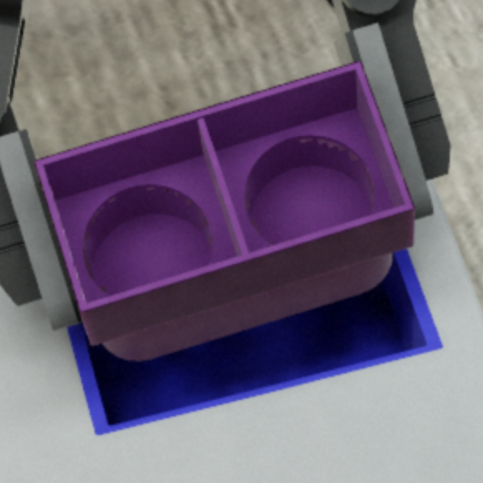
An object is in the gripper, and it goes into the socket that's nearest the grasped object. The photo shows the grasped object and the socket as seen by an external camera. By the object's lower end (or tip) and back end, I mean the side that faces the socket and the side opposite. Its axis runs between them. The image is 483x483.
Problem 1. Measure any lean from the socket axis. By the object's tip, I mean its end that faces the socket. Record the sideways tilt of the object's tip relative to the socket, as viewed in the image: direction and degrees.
Right, 2°

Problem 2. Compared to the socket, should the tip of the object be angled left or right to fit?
Left.

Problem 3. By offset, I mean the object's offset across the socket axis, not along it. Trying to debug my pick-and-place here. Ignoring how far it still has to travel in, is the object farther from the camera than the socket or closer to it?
Farther

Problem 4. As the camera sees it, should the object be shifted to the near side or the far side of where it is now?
the near side

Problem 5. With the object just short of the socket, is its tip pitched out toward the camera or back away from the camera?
Back away from the camera

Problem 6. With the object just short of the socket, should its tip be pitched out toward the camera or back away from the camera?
Out toward the camera

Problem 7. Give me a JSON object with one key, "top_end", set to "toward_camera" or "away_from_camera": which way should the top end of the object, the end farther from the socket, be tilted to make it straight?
{"top_end": "away_from_camera"}

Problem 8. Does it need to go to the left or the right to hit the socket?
right

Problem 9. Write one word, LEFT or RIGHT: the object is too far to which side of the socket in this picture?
LEFT

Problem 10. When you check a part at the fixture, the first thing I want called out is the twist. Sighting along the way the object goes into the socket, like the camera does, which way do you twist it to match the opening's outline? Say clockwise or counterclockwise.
clockwise

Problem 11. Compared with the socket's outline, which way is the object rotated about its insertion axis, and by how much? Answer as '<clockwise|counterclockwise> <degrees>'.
counterclockwise 2
